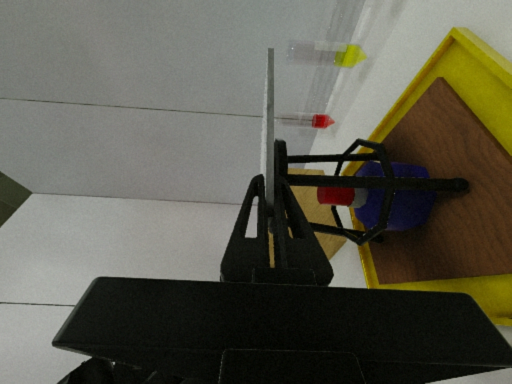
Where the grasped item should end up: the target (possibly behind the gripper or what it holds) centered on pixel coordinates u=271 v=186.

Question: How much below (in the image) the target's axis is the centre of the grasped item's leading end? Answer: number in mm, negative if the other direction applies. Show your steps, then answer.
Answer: Leading end at [266, 163], target at [271, 186]
Gap along the axis ≈ 7.1 mm
Pushed straight on, it lands at [274, 163]
Its miss has a component of 23.0 px toward the top of the picture
Scale that way ≈ 1.01 px/mm
Offset = 23.0 / 1.01 = 22.8 mm
Answer: -22.8
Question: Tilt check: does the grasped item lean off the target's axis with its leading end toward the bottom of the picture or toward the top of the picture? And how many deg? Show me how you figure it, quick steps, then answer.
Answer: Leading end at [266, 163]
10 mm back along its center line: [256, 163]
If it were straight, that would be at [256, 162]
The difference has a component of 0.3 px toward the bottom of the picture
At about 1.04 px/mm, that's 0.3 / 1.04 = 0.3 mm
Its back end leans asin(0.3 / 10) = 2° that way, so its leading end points toward the top of the picture
Answer: up, 2°
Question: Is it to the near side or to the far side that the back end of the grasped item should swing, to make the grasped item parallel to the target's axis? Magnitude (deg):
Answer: 0°
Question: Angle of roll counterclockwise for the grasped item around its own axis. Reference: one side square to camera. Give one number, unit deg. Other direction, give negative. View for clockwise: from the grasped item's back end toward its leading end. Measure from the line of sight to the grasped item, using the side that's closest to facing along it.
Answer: 27
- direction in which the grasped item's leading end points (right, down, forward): [1.00, 0.03, 0.01]
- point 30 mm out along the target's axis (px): [242, 185]
